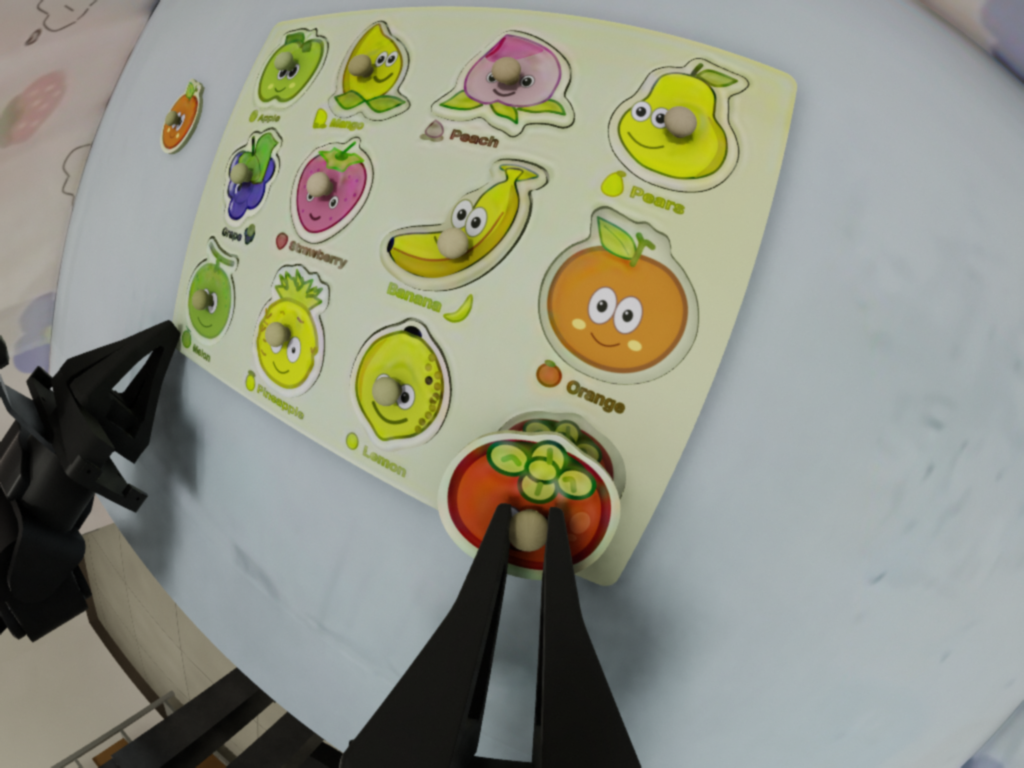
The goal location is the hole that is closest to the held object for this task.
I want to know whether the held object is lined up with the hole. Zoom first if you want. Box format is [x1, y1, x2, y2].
[450, 320, 740, 610]
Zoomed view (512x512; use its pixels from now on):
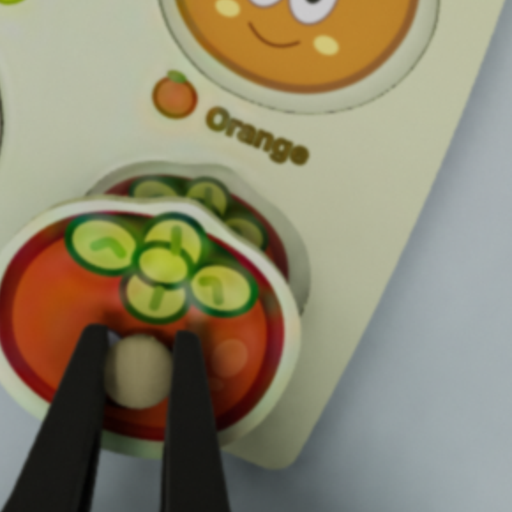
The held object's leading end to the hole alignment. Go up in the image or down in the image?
Down
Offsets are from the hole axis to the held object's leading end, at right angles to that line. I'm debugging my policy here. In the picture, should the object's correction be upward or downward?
Downward
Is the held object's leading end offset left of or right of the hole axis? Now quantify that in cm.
0.0 cm
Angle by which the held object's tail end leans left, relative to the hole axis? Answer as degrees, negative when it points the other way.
-10
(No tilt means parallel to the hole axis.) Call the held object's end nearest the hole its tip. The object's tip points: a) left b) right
a
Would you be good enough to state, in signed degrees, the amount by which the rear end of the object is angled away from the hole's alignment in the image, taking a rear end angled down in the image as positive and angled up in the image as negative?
+2°
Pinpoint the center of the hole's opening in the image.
x=182, y=272
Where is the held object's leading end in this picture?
x=138, y=326
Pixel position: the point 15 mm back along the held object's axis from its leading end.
x=132, y=366
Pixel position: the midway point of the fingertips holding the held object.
x=141, y=340
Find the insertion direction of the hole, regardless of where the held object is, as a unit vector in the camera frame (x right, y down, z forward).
[0.28, -0.09, 0.96]
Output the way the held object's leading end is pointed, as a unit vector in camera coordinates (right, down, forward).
[0.10, -0.14, 0.99]
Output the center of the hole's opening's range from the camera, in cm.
17.0 cm
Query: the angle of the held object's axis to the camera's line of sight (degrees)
24°
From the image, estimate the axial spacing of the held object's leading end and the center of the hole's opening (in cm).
3.9 cm
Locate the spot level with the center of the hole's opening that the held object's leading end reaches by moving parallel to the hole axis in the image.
x=182, y=263
